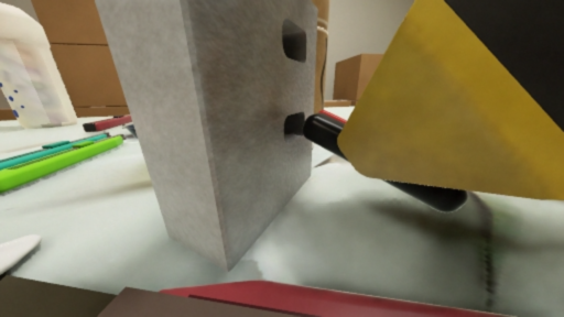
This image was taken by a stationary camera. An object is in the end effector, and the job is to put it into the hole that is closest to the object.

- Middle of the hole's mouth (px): [295, 127]
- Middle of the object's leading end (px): [310, 120]
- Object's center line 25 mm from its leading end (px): [368, 150]
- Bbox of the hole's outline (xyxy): [283, 111, 304, 143]
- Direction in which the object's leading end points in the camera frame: [-0.82, -0.50, 0.28]
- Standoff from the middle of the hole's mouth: 5.4 mm
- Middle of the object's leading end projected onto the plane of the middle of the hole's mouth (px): [298, 120]
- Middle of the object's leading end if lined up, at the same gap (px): [307, 127]
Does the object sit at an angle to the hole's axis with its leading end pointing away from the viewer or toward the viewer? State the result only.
Toward
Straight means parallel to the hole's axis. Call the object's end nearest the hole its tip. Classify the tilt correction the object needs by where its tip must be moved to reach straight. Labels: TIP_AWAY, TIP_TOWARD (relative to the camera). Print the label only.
TIP_AWAY
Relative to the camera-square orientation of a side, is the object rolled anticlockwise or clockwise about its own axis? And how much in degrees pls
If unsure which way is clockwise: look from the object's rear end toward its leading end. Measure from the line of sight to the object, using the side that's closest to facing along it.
Anticlockwise, 15°
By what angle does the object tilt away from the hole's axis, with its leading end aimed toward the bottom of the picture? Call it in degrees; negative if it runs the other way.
-23
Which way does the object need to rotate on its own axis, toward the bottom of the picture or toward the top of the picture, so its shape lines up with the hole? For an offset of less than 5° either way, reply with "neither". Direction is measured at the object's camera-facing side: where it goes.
neither
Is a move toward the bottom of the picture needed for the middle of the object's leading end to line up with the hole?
Yes
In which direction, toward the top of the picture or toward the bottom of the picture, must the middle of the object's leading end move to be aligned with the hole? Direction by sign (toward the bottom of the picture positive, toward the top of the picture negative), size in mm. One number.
2.9
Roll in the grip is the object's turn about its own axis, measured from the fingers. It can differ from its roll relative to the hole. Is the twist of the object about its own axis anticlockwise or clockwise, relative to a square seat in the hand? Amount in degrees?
Anticlockwise, 5°
